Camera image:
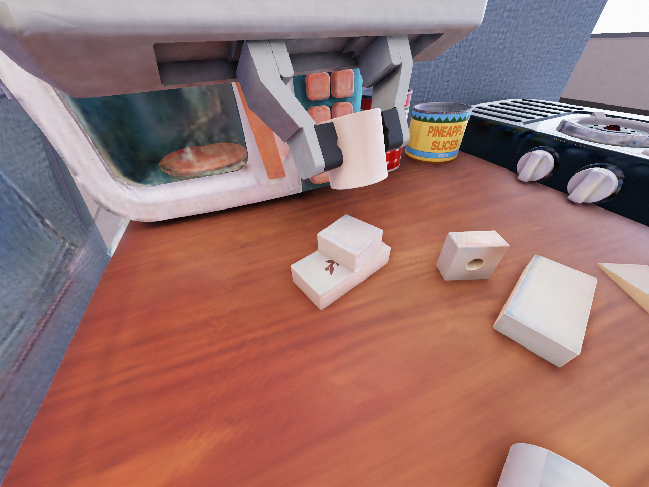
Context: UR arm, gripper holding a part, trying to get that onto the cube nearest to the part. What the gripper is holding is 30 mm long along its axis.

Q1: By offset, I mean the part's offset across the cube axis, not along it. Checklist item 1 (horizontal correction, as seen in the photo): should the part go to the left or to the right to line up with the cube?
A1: Left
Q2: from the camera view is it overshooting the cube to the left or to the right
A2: to the right
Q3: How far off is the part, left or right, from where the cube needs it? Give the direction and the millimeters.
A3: 3 mm right
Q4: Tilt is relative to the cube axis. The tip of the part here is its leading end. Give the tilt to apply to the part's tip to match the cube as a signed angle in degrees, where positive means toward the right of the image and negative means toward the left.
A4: -12.9°
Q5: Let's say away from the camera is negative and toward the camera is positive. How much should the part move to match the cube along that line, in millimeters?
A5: -4 mm
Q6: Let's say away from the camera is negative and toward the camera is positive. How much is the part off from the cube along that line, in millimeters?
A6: +4 mm
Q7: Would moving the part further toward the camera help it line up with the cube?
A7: No
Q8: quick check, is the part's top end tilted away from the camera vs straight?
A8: yes
